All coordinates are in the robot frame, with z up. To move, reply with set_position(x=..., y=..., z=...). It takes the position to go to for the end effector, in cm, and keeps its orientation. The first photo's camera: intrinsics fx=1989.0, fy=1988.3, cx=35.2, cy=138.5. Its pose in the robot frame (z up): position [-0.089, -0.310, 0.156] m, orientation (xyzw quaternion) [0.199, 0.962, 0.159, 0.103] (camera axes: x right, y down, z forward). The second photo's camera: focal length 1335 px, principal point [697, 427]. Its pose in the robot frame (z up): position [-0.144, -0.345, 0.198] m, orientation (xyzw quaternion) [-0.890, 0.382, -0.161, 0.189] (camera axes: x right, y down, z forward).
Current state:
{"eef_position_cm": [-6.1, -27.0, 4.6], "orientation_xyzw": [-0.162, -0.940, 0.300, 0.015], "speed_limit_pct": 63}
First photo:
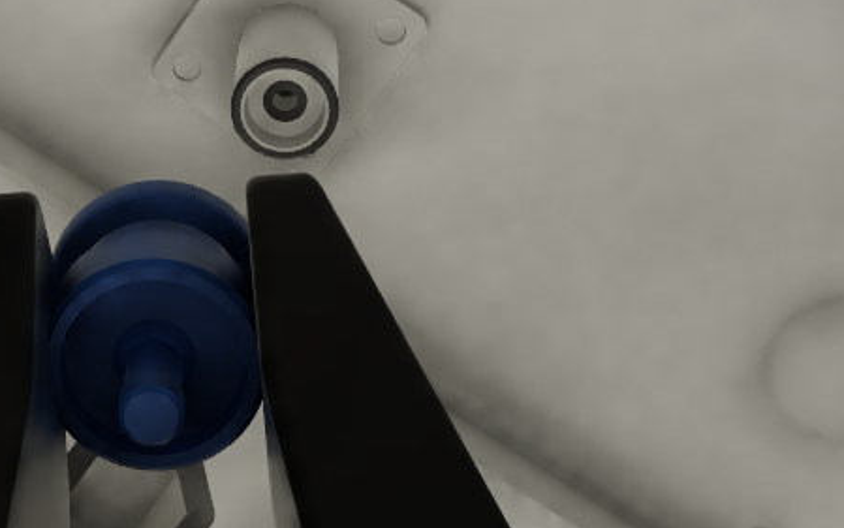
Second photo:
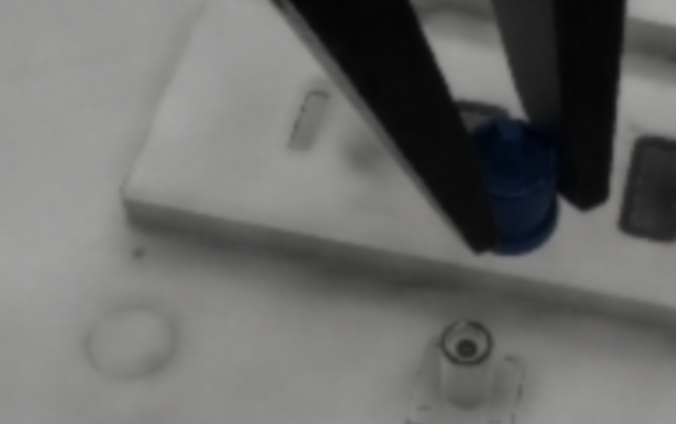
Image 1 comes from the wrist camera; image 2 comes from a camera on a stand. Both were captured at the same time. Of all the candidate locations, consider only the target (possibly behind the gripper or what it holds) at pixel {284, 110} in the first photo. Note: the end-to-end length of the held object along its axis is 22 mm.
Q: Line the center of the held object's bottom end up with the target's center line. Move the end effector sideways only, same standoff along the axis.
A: set_position(x=-6.9, y=-26.9, z=4.6)
